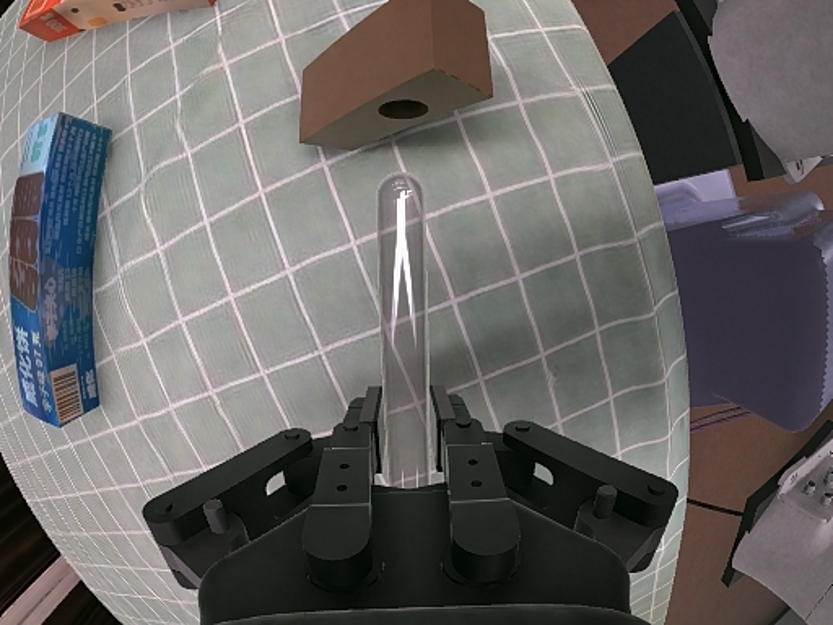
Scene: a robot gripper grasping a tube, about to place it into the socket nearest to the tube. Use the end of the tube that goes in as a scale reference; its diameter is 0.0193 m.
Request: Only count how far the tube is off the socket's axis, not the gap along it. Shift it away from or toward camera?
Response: Toward
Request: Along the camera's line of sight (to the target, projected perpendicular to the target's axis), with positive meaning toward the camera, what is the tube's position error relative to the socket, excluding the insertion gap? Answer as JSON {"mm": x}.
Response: {"mm": -4.7}
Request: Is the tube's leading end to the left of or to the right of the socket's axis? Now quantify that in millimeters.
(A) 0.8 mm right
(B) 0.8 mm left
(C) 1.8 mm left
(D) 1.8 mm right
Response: C
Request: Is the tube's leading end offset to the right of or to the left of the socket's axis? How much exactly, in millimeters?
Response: left, 1.8 mm
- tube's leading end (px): [400, 172]
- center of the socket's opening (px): [403, 110]
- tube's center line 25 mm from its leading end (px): [401, 234]
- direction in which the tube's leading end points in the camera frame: [-0.02, -0.99, -0.15]
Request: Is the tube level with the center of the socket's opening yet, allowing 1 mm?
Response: no
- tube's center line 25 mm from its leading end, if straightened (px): [401, 234]
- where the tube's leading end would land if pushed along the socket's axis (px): [398, 114]
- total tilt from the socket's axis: 0.0°
